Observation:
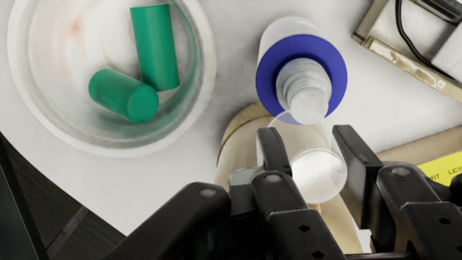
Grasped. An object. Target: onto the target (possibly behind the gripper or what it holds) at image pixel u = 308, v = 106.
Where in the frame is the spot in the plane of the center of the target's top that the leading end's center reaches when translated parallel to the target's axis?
(294, 120)
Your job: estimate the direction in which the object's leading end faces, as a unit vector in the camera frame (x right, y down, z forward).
[-0.05, -0.33, 0.94]
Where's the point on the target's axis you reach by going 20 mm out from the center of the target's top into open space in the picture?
(312, 119)
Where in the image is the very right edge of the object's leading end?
(331, 131)
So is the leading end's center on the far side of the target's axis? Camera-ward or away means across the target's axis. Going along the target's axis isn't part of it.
yes
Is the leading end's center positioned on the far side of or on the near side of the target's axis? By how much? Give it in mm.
4.8 mm to the far side
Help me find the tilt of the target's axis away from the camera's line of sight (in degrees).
16
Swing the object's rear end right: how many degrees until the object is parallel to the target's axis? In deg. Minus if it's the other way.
-7
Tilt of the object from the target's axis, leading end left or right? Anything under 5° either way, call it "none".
left
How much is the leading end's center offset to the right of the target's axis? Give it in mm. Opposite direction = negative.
-7.6
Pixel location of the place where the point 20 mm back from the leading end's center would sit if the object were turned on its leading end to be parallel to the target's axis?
(301, 159)
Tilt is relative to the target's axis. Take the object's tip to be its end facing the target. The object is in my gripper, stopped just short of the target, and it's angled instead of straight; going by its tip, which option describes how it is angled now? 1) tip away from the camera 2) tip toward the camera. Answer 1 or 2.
2
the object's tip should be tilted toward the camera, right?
no
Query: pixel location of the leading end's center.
(297, 140)
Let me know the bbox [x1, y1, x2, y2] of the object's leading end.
[263, 107, 332, 172]
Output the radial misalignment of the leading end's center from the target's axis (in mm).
9.0
